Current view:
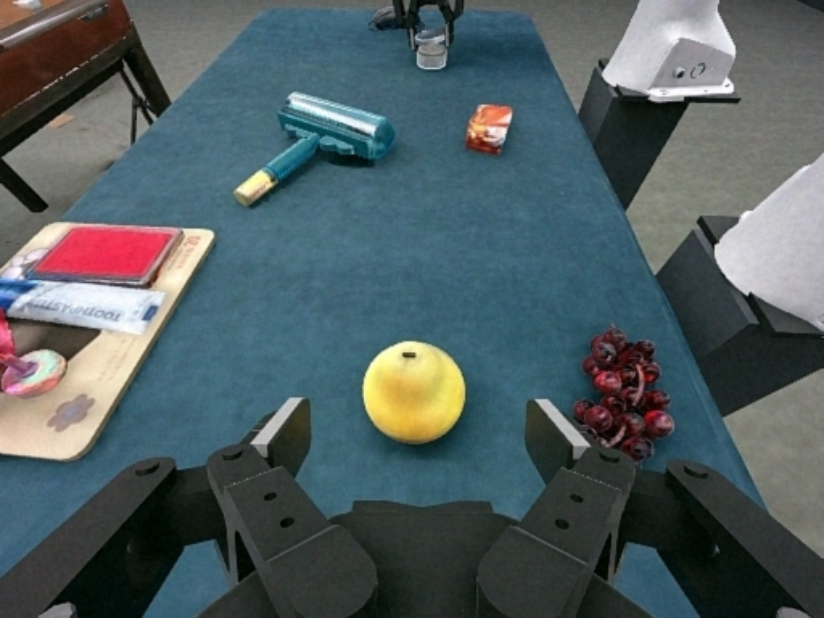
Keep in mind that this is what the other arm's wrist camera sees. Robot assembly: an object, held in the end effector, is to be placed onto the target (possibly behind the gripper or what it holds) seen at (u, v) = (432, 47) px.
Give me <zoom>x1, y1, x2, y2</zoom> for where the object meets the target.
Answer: <zoom>350, 0, 520, 170</zoom>
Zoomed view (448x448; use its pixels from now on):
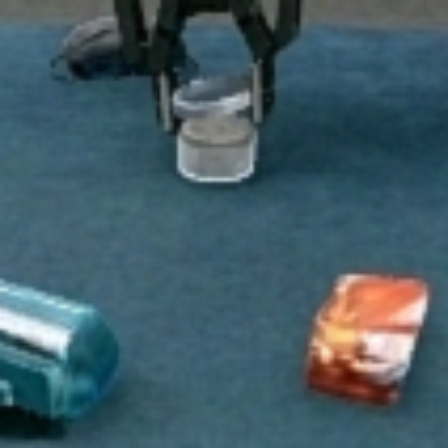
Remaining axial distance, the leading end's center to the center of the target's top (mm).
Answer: Unclear from this far: about 0 to 56 mm. A closer look would settle it.
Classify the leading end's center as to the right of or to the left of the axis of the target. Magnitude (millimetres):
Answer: Can't tell exactly from this view: somewhere between 7 mm left and 7 mm right. A closer look or another angle would help.
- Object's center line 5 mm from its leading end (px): [213, 94]
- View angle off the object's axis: 74°
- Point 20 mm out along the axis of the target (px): [218, 94]
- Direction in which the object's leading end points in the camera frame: [0.17, 0.59, 0.79]
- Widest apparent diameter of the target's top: 73 px
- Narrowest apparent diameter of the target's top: 27 px
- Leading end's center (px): [214, 102]
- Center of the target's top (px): [217, 126]
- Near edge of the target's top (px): [217, 139]
